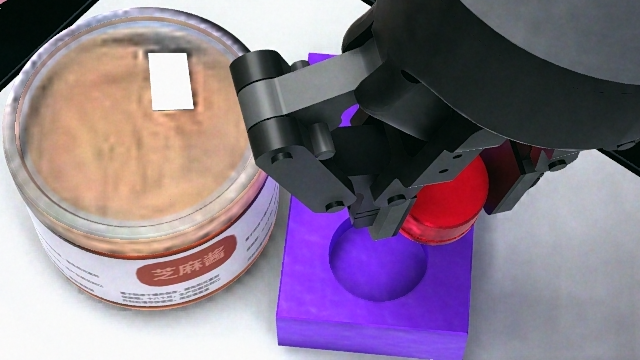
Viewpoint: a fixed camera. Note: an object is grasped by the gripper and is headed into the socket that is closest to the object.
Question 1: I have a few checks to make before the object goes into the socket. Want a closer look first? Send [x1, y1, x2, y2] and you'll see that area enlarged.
[260, 20, 600, 360]
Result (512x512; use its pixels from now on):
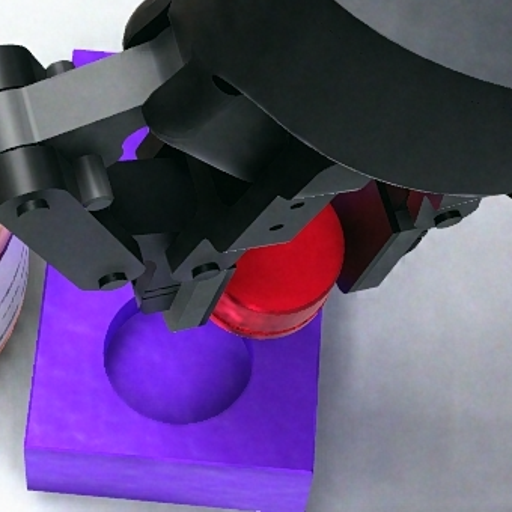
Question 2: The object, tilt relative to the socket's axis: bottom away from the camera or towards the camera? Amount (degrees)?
away, 7°
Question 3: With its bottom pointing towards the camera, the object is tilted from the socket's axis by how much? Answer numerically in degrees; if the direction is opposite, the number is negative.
-7
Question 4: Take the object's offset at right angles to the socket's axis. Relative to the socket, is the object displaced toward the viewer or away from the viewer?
Away from the viewer
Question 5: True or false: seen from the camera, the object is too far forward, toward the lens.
False
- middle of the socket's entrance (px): (178,352)
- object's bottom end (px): (257,266)
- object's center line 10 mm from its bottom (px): (267,248)
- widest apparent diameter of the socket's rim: 151 px
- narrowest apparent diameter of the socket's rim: 140 px
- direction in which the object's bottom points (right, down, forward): [-0.12, 0.35, 0.93]
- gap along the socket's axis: 37.1 mm
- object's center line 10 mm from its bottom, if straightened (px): (261,242)
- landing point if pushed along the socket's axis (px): (246,346)
